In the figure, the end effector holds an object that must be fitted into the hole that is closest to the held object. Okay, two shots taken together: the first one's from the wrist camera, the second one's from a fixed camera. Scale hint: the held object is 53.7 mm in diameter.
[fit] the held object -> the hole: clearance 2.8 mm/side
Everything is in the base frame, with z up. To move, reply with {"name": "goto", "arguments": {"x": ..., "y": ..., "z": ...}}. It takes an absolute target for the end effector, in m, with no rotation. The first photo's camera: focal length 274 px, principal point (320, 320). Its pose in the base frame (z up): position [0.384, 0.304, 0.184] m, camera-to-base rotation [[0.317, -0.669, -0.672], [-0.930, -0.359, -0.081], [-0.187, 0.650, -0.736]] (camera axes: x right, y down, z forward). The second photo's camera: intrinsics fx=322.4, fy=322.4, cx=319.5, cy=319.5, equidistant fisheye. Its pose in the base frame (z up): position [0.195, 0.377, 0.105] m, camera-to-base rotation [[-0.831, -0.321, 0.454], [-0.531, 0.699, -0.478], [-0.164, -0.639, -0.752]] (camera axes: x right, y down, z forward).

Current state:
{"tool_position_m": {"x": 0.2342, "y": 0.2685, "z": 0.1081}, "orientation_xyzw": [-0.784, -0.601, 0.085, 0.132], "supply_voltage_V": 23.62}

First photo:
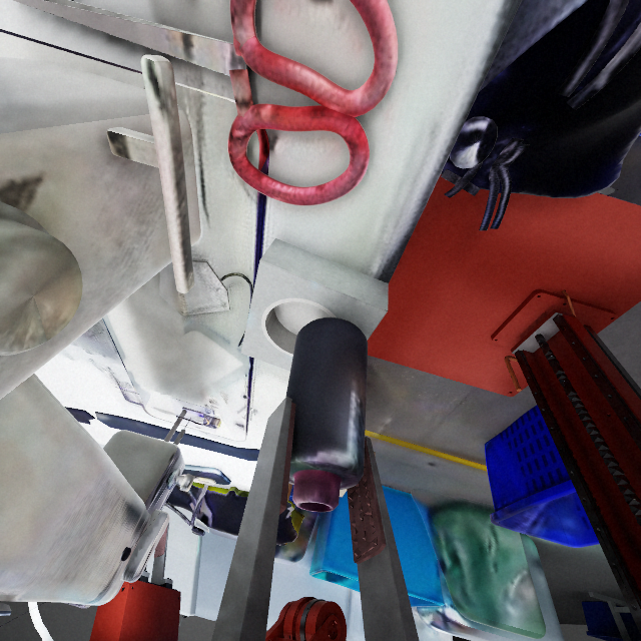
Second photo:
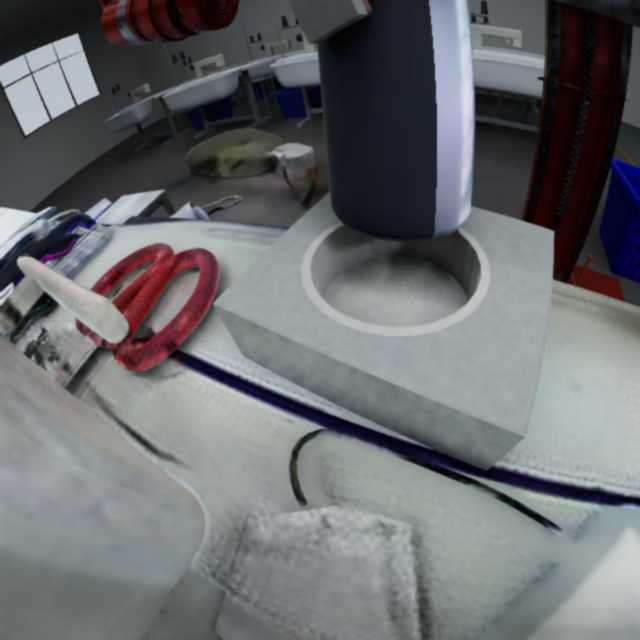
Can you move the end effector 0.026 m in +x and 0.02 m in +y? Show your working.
Now at {"x": 0.2342, "y": 0.2685, "z": 0.1081}
Move by {"x": 0.0260, "y": 0.0200, "z": 0.0000}
x: 0.2342 + 0.0260 = 0.2602
y: 0.2685 + 0.0200 = 0.2885
z: 0.1081 + 0.0000 = 0.1081
So: {"name": "goto", "arguments": {"x": 0.2602, "y": 0.2885, "z": 0.1081}}
